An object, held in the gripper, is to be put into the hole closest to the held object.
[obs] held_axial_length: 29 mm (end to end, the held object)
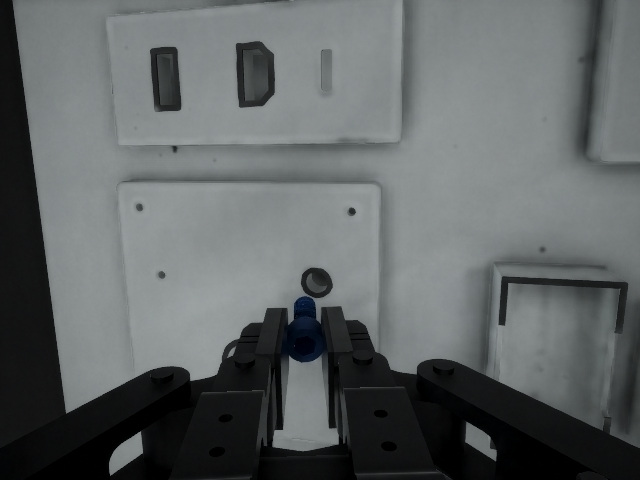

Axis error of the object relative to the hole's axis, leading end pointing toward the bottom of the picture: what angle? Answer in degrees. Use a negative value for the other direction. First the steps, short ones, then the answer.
Leading end at (304, 305)
20 mm back along its center line: (304, 332)
If it were straight, that would be at (289, 324)
The difference has a component of 7.5 px toward the bottom of the picture
At about 2.78 px/mm, that's 7.5 / 2.78 = 2.7 mm
Its rear end leans asin(2.7 / 20) = 8° that way, so its leading end points toward the top of the picture
So: -8
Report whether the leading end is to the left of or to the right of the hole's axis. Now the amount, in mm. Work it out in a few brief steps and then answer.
Leading end at (304, 305), hole at (316, 282)
Gap along the axis ≈ 11.4 mm
Pushed straight in, it lands at (311, 296)
Its miss has a component of 4.7 px to the left
Scale that way ≈ 2.43 px/mm
Offset = 4.7 / 2.43 = 1.9 mm
So: 1.9 mm left
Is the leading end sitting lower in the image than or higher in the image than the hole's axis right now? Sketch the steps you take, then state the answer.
Leading end at (304, 305), hole at (316, 282)
Gap along the axis ≈ 11.4 mm
Pushed straight in, it lands at (311, 296)
Its miss has a component of 13.4 px toward the bottom of the picture
Scale that way ≈ 2.39 px/mm
Offset = 13.4 / 2.39 = 5.6 mm
So: Lower
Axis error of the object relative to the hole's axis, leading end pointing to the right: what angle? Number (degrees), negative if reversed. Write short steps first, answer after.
Leading end at (304, 305)
20 mm back along its center line: (304, 332)
If it were straight, that would be at (289, 324)
The difference has a component of 14.2 px to the right
At about 2.86 px/mm, that's 14.2 / 2.86 = 5.0 mm
Its rear end leans asin(5.0 / 20) = 14° that way, so its leading end points to the left
So: -14
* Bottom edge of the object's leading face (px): (304, 315)
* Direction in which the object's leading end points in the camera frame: [-0.03, -0.33, 0.94]
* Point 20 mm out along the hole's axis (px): (303, 298)
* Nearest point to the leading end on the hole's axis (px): (309, 291)
